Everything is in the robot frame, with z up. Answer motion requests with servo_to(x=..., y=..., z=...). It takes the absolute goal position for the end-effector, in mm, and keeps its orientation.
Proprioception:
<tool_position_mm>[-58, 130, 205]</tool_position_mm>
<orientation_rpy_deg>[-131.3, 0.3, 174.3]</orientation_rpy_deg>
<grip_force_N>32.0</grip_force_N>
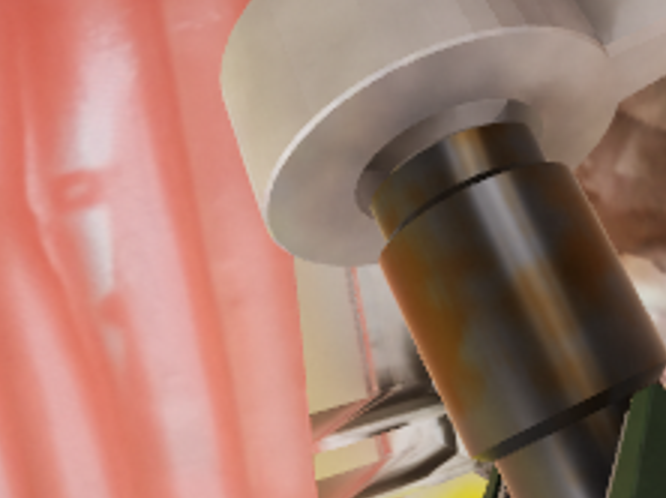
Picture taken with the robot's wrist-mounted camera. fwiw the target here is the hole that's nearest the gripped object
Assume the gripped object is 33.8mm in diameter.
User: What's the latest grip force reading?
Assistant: 32.0 N
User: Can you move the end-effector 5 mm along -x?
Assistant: servo_to(x=-63, y=130, z=205)
